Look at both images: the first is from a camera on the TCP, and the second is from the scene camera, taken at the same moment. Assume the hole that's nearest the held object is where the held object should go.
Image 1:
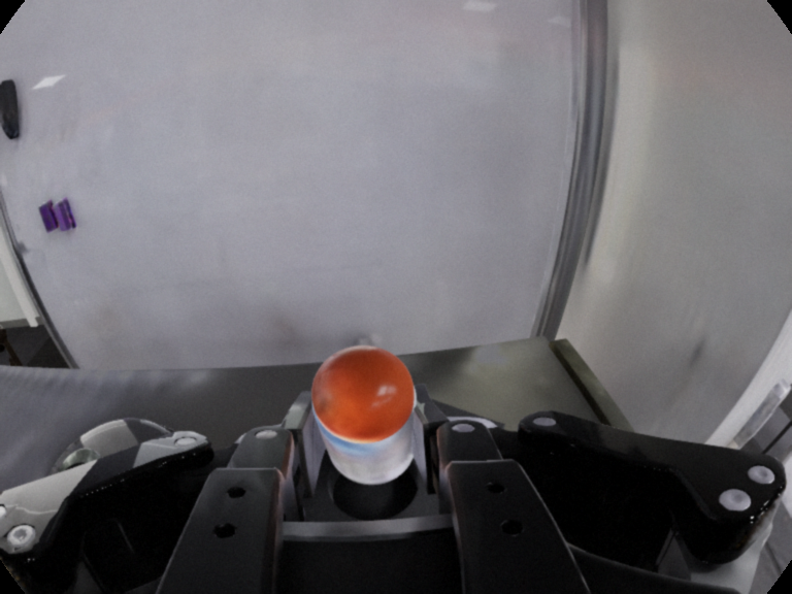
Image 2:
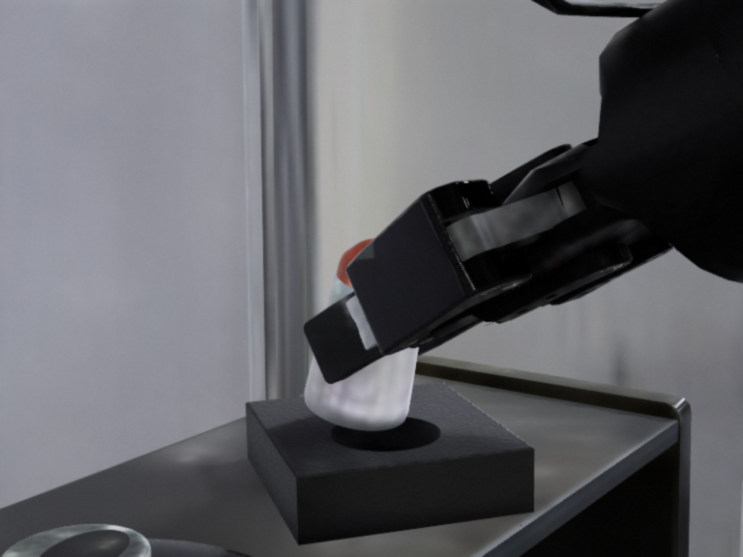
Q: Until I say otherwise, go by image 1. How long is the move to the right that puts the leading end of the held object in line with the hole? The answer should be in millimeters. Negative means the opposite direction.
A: -2
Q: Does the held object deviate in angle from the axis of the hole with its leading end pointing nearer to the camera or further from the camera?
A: further
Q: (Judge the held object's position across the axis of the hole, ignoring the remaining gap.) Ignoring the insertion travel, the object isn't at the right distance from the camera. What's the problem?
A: It's too far from the camera.
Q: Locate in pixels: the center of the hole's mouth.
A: (372, 479)
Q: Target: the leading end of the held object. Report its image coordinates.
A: (371, 444)
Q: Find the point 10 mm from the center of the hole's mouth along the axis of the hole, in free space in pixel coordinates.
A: (370, 468)
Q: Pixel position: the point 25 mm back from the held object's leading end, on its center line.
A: (367, 422)
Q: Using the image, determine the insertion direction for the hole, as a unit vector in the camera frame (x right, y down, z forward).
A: [0.02, 0.85, 0.52]
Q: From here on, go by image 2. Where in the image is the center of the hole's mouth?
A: (385, 432)
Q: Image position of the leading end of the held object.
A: (355, 406)
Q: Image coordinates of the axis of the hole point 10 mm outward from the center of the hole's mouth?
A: (385, 403)
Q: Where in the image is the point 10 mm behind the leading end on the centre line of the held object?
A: (360, 379)
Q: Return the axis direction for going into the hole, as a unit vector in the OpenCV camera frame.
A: [0.02, 0.98, 0.18]
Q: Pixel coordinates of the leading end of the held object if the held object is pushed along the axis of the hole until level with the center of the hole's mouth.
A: (355, 425)
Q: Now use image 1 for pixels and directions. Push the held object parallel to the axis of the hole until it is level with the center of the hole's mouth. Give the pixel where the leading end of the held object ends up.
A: (372, 452)
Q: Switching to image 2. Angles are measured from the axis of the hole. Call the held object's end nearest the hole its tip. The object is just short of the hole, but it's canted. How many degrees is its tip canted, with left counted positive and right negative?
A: +12°
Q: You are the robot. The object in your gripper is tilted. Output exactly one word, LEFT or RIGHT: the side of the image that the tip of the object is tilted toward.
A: LEFT
